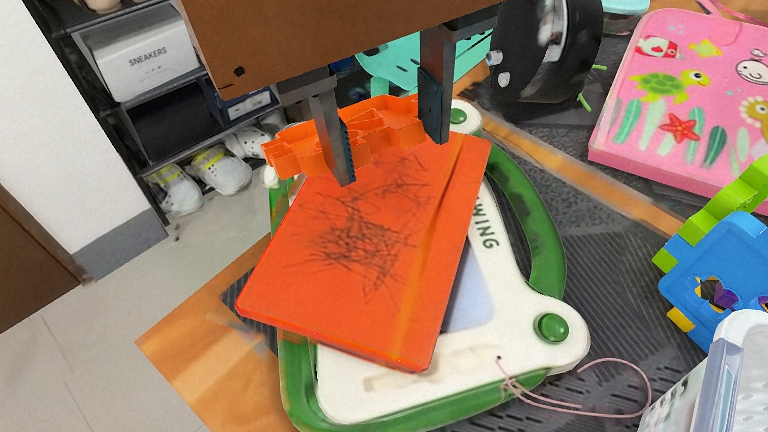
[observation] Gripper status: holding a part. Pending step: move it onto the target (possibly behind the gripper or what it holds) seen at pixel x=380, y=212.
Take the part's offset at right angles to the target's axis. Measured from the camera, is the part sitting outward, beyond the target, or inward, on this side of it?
Outward
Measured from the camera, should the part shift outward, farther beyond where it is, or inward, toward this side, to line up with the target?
Inward
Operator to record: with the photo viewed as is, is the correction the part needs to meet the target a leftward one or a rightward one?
Rightward
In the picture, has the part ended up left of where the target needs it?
Yes
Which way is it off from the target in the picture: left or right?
Left
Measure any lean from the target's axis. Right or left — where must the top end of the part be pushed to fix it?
It must be pushed to the right.
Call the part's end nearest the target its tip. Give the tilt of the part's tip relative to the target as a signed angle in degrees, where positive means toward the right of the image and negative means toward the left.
+15°
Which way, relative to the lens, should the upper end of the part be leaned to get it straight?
Toward the lens
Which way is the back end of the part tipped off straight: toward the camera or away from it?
The back end is tipped away from the camera.
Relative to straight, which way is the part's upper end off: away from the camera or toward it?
Its upper end is off away from the camera.
